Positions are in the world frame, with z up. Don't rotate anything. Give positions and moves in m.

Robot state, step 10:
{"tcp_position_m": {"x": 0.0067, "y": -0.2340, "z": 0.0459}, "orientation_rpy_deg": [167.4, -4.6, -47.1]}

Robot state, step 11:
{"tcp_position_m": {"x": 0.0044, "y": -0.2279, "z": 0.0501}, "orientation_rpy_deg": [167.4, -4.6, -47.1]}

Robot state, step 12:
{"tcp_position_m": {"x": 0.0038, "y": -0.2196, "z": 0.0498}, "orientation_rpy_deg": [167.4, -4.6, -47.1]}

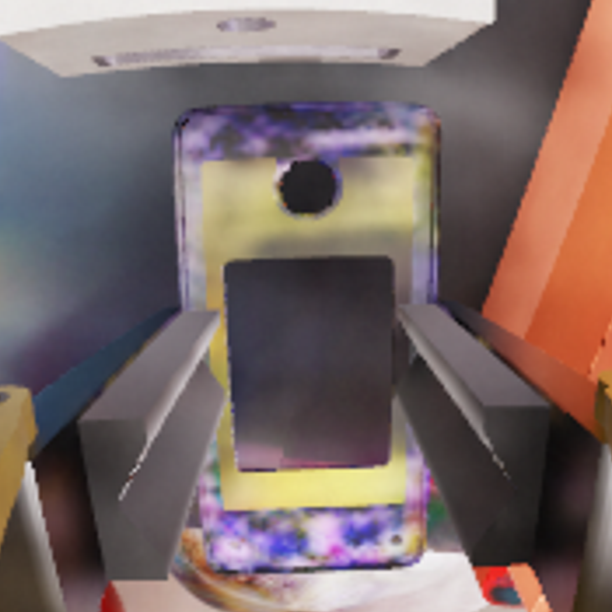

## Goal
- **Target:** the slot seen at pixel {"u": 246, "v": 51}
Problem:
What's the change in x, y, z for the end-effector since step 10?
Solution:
{"x": -0.0029, "y": 0.0144, "z": 0.0039}
